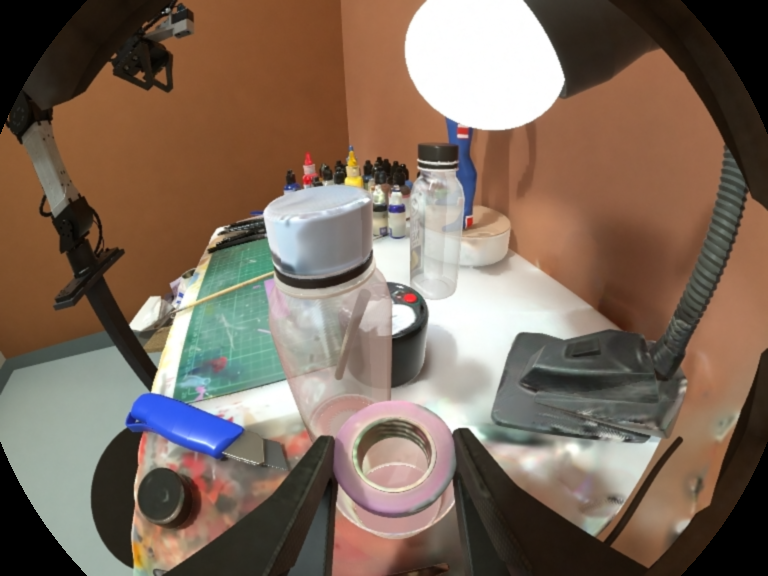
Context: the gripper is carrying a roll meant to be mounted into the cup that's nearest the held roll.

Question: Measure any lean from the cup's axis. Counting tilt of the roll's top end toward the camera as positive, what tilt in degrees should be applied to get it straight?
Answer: -5°
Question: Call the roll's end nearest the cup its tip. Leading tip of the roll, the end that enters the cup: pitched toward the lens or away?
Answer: Away
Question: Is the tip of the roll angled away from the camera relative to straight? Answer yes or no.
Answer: yes
